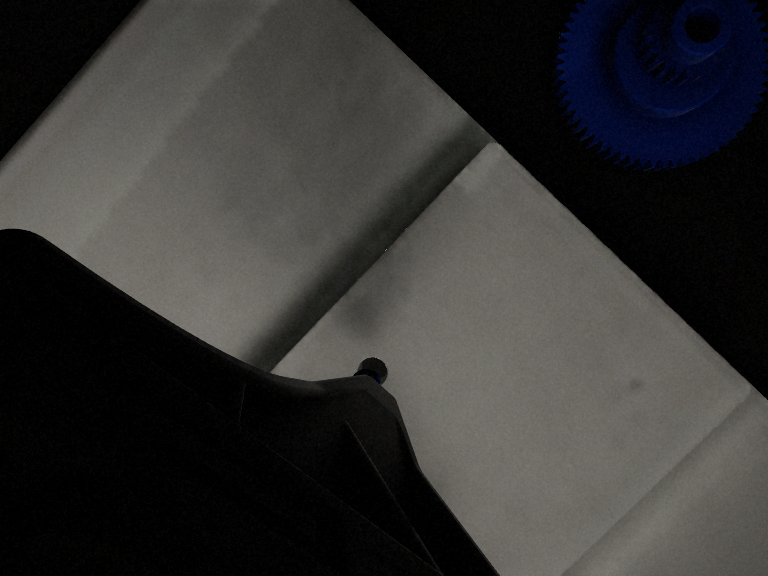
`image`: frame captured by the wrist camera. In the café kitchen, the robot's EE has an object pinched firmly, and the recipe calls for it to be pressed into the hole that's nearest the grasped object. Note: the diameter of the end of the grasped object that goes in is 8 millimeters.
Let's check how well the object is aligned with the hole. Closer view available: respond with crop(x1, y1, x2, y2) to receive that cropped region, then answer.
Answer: crop(310, 320, 410, 420)
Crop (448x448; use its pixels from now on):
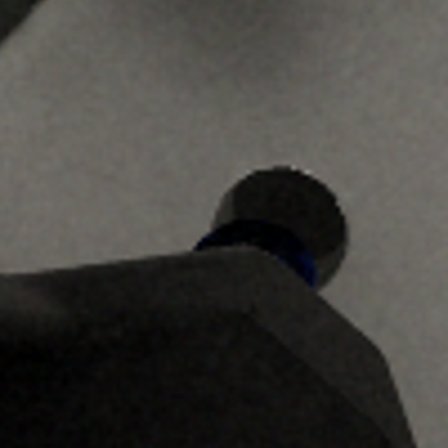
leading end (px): (251,273)
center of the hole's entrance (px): (279,234)
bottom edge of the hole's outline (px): (279,300)
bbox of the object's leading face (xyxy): [187, 215, 316, 330]
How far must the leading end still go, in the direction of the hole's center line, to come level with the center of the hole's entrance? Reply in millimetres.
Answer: Unclear from nearly end-on: probably 6 to 29 mm. A look from the side would help.
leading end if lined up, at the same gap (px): (257,277)
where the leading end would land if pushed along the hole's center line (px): (274,229)
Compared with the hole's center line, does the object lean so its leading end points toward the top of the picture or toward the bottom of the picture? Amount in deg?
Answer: Hard to tell from this view: probably between 40.0° up and 5.0° down. I'd look again from closer, or from another side.
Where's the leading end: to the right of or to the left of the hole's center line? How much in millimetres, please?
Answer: left, 0.3 mm
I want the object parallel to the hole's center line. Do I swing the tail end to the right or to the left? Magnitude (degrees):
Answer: Hard to tell from this view: probably between 28.0° left and 18.0° right. A closer look or another angle would help.
